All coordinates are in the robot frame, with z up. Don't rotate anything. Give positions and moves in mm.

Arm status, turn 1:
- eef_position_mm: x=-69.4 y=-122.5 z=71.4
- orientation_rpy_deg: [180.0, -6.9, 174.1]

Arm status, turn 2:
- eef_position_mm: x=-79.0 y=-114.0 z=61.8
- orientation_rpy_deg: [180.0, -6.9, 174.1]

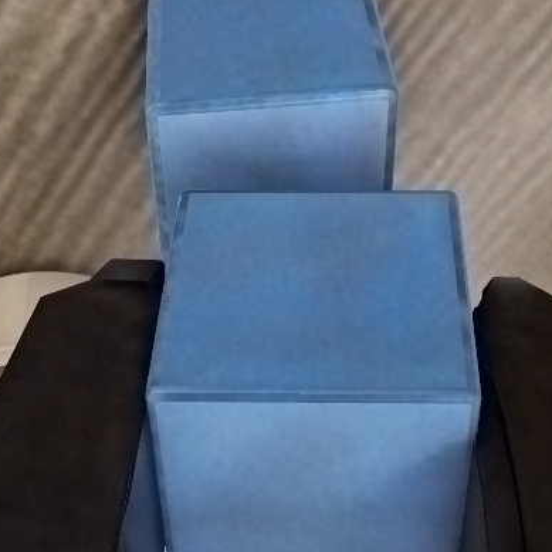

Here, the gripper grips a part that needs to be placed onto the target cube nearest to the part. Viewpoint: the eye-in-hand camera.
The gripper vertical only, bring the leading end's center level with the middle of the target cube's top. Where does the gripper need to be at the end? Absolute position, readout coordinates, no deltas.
x=-79.0 y=-114.0 z=49.1
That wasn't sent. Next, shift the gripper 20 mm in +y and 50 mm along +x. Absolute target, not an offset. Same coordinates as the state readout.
x=-29.0 y=-94.0 z=61.8
